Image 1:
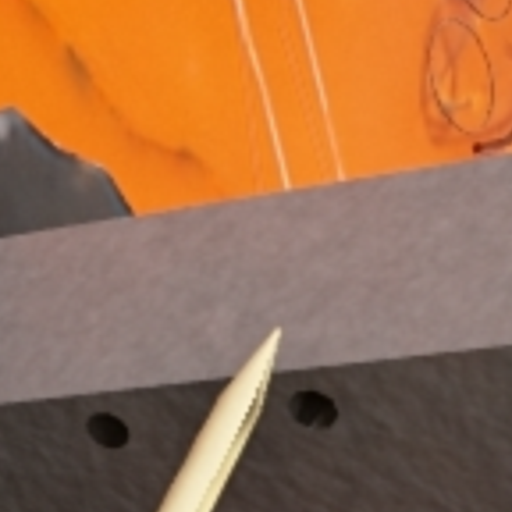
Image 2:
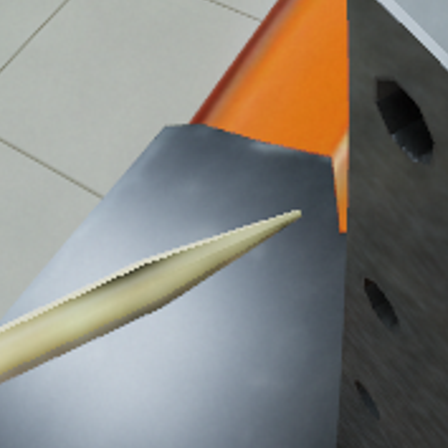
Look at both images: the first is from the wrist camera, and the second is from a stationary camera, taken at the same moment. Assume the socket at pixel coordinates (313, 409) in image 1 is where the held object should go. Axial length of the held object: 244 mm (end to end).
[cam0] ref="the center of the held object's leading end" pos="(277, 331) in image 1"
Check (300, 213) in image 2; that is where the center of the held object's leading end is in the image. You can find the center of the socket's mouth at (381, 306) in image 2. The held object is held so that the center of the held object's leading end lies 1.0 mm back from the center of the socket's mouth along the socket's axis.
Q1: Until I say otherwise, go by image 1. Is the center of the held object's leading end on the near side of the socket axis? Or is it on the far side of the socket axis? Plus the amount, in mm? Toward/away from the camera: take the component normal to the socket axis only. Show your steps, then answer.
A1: Image 1: leading end at (277, 331), socket at (313, 409)
Image 2: leading end at (300, 213), socket at (381, 306)
Let g be the gap along the axis, d the offset away from image 1's camera, and s the offset to the right in image 1
s ≈ -7.7 mm
In image 1 it looks -6.7 mm out along the axis: 0.68 g + 0.74 d + 0.02 s = -6.7
In image 2 it looks 2.0 mm out along the axis: 0.96 g + 0.1 d - 0.25 s = 2.0
Solving: g = 1.1 mm, d = -9.9 mm
=> Near side, 9.9 mm

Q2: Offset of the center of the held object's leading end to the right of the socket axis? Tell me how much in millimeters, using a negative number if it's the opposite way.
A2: -7.7

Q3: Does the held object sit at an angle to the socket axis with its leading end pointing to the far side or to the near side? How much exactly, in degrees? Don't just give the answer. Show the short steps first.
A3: If it were straight, the held object would be seen about 41° from end-on
It's seen about 36° from end-on
Its tail end leans 41 - 36 = 5° to the near side, so its leading end points to the far side
=> Far side, 5°

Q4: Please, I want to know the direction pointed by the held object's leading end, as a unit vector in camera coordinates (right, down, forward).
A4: [0.33, -0.60, 0.73]

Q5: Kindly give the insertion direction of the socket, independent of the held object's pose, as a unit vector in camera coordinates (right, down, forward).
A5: [0.34, -0.66, 0.67]

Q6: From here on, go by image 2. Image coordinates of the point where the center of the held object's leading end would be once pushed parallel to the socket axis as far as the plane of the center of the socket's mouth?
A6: (309, 208)

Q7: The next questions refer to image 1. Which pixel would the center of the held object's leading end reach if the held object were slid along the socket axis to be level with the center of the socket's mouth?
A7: (280, 325)

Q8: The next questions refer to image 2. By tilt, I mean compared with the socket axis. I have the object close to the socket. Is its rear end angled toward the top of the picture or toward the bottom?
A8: Top

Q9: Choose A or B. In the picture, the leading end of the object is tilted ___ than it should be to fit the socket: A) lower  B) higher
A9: A
